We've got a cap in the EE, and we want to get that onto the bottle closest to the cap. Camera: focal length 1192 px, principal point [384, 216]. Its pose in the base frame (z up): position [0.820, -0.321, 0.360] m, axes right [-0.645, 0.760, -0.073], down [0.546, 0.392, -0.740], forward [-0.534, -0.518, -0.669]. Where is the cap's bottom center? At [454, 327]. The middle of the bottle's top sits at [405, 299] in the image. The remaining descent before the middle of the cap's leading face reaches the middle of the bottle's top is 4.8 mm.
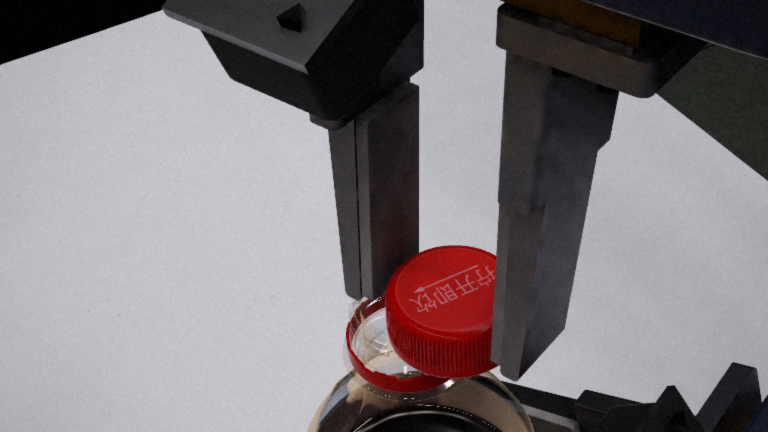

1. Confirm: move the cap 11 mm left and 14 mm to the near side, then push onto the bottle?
Not yet. That move goes the wrong way. Move the cap 11 mm left and 14 mm to the far side. Then push it straight on.
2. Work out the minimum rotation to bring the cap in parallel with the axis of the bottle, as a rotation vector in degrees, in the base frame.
[0, 0, 0]
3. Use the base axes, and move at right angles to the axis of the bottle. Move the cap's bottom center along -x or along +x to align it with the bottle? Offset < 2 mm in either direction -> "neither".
-x
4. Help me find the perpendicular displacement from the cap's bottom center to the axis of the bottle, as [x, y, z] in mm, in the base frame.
[-3.7, -17.5, 0.0]
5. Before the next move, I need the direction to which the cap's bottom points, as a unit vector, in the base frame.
[0.00, -0.01, -1.00]
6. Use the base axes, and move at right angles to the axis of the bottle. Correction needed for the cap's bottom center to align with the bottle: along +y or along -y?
-y
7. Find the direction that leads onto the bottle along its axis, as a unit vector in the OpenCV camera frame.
[0.07, 0.74, 0.67]
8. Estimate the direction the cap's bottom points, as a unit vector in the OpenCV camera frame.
[0.06, 0.74, 0.67]
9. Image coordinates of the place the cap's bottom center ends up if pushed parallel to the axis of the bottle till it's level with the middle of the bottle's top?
[455, 342]
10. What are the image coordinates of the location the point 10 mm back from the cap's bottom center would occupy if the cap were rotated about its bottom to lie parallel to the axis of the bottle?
[453, 296]
